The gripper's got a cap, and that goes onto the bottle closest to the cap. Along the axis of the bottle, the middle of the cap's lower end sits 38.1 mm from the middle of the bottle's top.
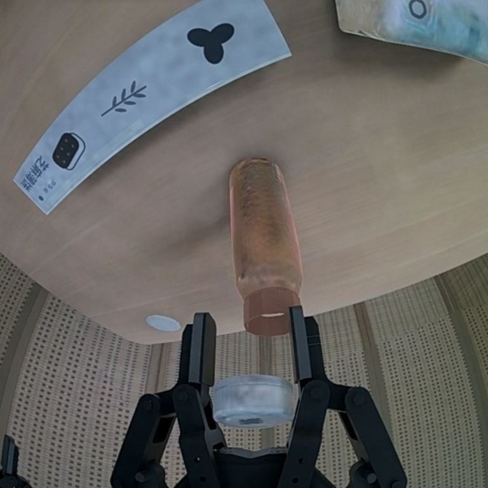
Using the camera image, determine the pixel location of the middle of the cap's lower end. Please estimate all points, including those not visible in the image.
(252, 389)
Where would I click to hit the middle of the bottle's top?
(273, 325)
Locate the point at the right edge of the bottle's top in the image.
(303, 323)
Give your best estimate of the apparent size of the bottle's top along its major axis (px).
60 px
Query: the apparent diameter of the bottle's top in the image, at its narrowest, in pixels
24 px
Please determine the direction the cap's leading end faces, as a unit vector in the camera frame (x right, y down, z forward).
[0.01, -0.58, 0.81]
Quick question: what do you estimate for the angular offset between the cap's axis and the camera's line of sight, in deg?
69°
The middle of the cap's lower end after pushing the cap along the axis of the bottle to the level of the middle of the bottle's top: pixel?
(251, 325)
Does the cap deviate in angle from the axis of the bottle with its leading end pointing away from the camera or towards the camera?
Away
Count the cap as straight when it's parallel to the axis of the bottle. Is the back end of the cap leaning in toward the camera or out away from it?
toward
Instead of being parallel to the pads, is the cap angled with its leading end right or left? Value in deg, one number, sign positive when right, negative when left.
-1
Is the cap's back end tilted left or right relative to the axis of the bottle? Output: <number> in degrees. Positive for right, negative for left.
1
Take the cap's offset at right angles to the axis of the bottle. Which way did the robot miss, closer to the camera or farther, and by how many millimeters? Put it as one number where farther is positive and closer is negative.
-3 mm
